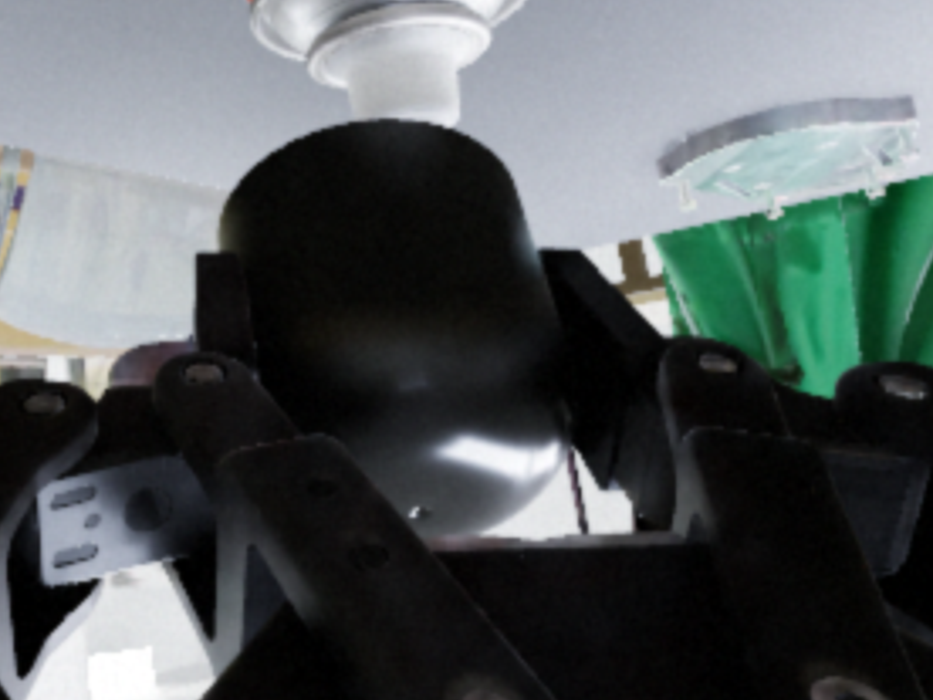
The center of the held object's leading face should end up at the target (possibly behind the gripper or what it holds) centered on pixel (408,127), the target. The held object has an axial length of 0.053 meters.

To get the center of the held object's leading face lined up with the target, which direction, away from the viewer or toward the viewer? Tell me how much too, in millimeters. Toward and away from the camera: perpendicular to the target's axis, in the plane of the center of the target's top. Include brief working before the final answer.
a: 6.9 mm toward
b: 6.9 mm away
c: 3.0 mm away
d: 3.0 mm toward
Leading end at (366,231), target at (408,127)
Gap along the axis ≈ 16.6 mm
Pushed straight on, it lands at (354,141)
Its miss has a component of 5.0 px away from the viewer
Scale that way ≈ 1.67 px/mm
Offset = 5.0 / 1.67 = 3.0 mm
Answer: d

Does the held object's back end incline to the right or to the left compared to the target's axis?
right

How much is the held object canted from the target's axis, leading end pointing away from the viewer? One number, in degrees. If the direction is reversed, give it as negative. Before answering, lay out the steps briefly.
If it were straight, the held object would be seen about 78° from end-on
It's seen about 48° from end-on
Its back end leans 78 - 48 = 30° toward the viewer, so its leading end points away from the viewer
Answer: 30

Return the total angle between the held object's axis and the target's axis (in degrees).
30°
